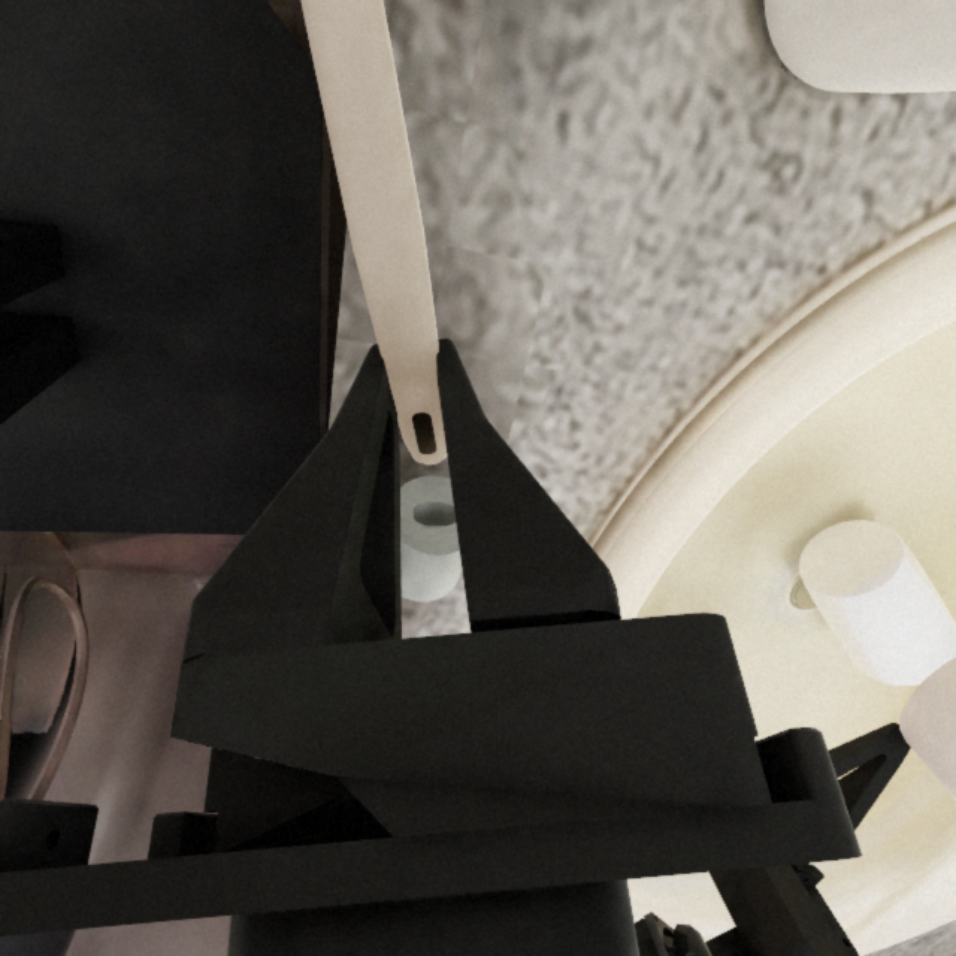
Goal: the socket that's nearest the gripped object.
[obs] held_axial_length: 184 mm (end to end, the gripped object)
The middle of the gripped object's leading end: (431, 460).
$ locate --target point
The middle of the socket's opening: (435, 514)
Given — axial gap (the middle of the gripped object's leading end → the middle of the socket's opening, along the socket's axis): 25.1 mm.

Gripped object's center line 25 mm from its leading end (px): (420, 403)
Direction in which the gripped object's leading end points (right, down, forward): [0.04, 0.51, 0.86]
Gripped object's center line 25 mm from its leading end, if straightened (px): (445, 402)
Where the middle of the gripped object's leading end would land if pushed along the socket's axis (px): (420, 505)

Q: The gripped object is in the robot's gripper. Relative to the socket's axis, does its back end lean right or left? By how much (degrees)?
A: 13° left

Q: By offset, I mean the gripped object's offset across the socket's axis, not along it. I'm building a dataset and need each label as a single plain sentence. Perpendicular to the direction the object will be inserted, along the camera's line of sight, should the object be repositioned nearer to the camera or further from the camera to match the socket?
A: It should be repositioned nearer to the camera.

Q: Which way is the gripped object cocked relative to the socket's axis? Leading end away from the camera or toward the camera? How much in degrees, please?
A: 4° away

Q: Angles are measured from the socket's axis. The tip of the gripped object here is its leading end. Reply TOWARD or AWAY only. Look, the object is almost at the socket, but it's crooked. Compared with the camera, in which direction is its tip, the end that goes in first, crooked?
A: AWAY
